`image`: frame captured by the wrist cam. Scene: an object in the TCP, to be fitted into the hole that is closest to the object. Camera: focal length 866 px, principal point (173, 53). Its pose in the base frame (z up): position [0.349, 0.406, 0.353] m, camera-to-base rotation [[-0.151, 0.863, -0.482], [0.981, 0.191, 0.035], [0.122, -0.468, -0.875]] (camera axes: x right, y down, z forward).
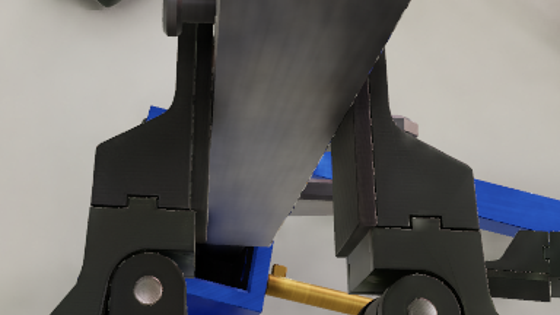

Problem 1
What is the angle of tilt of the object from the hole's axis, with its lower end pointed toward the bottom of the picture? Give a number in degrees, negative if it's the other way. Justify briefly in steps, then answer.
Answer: Lower end at (238, 212)
50 mm back along its center line: (247, 175)
If it were straight, that would be at (275, 150)
The difference has a component of 24.9 px toward the bottom of the picture
At about 3.82 px/mm, that's 24.9 / 3.82 = 6.5 mm
Its tail end leans asin(6.5 / 50) = 7° that way, so its lower end points toward the top of the picture
Final answer: -7
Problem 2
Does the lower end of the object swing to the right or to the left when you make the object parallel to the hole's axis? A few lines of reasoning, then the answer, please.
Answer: Lower end at (238, 212)
50 mm back along its center line: (247, 175)
If it were straight, that would be at (275, 150)
The difference has a component of 28.8 px to the left
At about 3.98 px/mm, that's 28.8 / 3.98 = 7.2 mm
Its tail end leans asin(7.2 / 50) = 8° that way, so its lower end points to the right
Final answer: Left
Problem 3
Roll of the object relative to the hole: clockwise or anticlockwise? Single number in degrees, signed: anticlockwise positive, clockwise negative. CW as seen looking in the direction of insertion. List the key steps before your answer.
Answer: Across its lower end, its midline runs from (204, 210) to (271, 213)
Matched to the hole, that would run from (205, 204) to (271, 219)
So it's rolled about 10° anticlockwise
Final answer: +10
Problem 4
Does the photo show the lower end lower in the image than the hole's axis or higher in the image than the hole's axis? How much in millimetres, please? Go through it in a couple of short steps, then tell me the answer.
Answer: Lower end at (238, 212), hole at (221, 250)
Gap along the axis ≈ 21.9 mm
Pushed straight in, it lands at (225, 232)
Its miss has a component of 17.9 px toward the top of the picture
Scale that way ≈ 3.08 px/mm
Offset = 17.9 / 3.08 = 5.8 mm
Final answer: Higher, 5.8 mm
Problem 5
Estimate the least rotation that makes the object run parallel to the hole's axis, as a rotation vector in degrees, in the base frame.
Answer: [-7, -9, 0]
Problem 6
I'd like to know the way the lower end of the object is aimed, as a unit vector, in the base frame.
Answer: [-0.15, 0.12, -0.98]
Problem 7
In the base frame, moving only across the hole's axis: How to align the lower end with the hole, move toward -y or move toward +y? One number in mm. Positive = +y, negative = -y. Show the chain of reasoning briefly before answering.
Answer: Move to the right ≈ -1.4 mm, along [-0.15, 0.99, 0.00]
Move toward the bottom of the picture ≈ 5.8 mm, along [0.99, 0.15, 0.00]
y: -1.4 × 0.99 + 5.8 × 0.15 = -0.5 mm
Final answer: -0.5
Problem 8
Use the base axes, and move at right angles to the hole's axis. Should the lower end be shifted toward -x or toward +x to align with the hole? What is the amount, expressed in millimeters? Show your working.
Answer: Move to the right ≈ -1.4 mm, along [-0.15, 0.99, 0.00]
Move toward the bottom of the picture ≈ 5.8 mm, along [0.99, 0.15, 0.00]
x: -1.4 × -0.15 + 5.8 × 0.99 = 6.0 mm
Final answer: +x, 6.0 mm
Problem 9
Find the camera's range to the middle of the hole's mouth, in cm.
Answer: 28.3 cm
